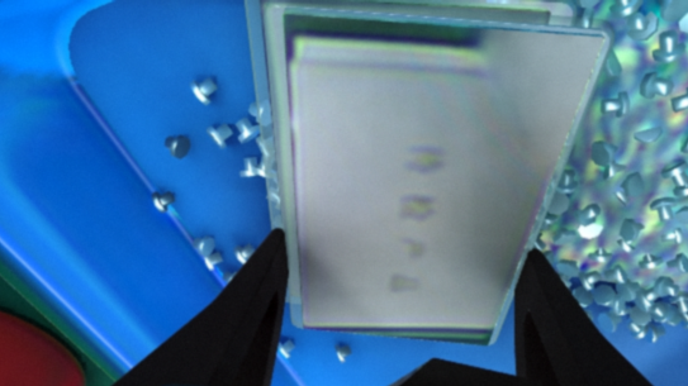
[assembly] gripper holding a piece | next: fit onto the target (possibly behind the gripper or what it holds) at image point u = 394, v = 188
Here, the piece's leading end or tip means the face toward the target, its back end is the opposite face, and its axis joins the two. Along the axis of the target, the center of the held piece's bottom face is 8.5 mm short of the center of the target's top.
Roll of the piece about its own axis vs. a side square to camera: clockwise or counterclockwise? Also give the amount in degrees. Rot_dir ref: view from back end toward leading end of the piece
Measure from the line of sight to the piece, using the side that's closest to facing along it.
Clockwise, 4°

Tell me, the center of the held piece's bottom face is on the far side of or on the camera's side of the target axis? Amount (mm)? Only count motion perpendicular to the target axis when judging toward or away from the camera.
Far side, 0.3 mm

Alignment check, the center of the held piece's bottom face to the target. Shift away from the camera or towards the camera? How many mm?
Towards, 0.3 mm

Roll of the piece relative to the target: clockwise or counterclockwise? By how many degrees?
Clockwise, 2°

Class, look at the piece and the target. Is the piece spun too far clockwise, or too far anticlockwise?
clockwise

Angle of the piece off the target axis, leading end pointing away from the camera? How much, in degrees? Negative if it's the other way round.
-6

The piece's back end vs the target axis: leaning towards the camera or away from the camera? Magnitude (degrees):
Away, 6°

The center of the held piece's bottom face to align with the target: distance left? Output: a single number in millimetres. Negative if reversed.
3.9

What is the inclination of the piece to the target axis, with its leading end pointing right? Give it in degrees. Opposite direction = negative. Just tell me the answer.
-1

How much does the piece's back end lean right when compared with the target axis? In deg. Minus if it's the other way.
1
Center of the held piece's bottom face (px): (409, 213)
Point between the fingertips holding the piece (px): (403, 254)
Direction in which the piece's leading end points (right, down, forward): [0.09, -0.74, 0.67]
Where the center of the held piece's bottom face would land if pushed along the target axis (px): (410, 190)
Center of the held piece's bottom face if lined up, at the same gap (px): (392, 211)
